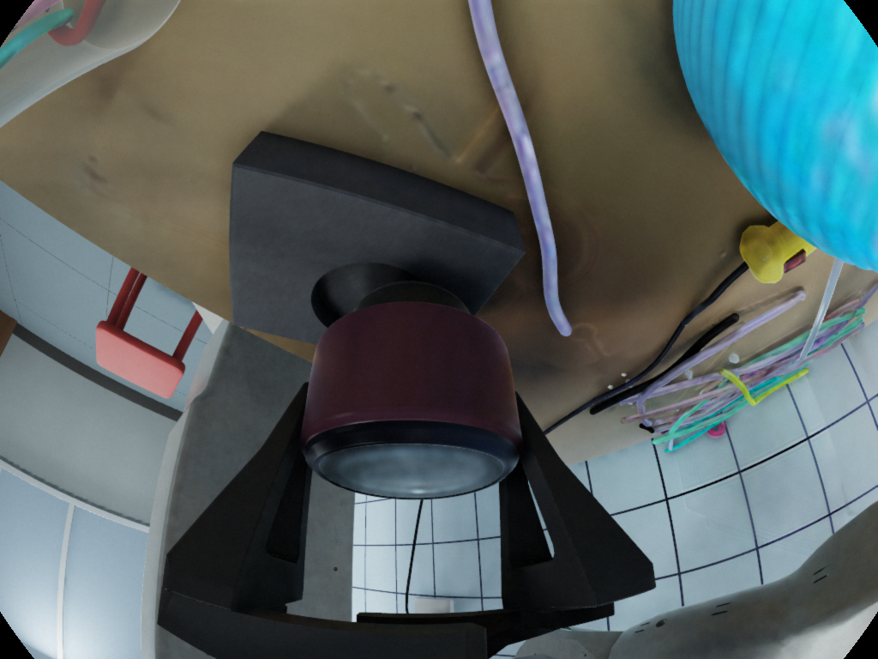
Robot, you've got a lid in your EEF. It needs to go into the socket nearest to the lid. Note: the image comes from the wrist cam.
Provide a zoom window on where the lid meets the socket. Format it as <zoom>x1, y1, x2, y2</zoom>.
<zoom>240, 180, 630, 570</zoom>
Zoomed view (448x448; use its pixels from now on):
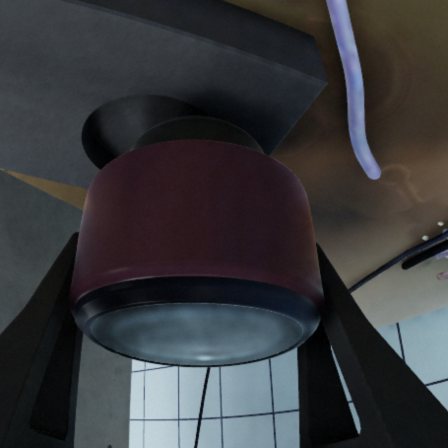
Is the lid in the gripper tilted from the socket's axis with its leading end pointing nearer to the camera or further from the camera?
further
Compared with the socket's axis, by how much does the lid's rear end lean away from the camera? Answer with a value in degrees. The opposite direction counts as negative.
-4
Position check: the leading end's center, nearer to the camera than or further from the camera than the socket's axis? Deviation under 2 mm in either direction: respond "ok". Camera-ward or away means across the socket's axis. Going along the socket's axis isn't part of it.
further
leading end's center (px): [197, 162]
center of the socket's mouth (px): [152, 147]
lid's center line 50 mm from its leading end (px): [195, 293]
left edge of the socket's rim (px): [81, 143]
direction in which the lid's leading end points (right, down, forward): [-0.04, -0.75, 0.66]
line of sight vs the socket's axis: 50°
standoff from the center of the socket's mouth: 2 mm
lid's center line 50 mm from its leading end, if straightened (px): [194, 297]
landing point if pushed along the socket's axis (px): [197, 158]
